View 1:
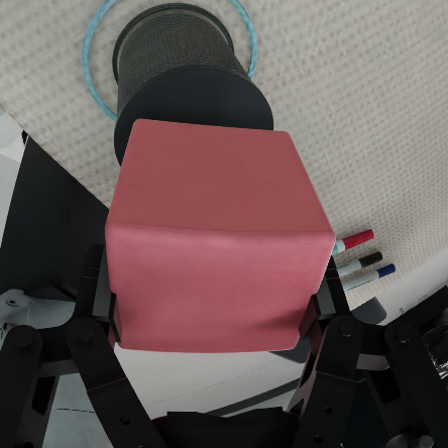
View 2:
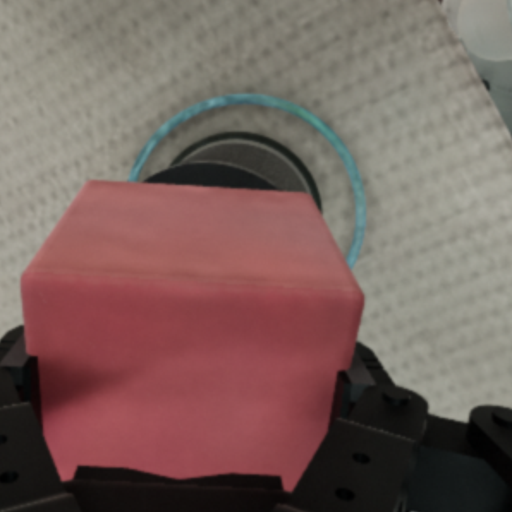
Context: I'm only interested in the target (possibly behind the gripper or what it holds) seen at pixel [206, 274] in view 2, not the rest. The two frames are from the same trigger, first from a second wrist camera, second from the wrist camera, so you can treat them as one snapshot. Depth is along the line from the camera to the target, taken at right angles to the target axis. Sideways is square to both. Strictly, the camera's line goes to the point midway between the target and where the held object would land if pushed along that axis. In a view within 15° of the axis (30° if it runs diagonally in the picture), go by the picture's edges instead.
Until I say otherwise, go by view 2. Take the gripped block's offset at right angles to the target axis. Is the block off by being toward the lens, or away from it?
Toward the lens, 5.3 mm.
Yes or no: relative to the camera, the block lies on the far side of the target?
No
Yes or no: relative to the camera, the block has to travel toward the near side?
No
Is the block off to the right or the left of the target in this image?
The left
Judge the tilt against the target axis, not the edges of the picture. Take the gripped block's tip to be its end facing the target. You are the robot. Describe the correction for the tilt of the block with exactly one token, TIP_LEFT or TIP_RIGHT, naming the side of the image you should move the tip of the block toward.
TIP_RIGHT
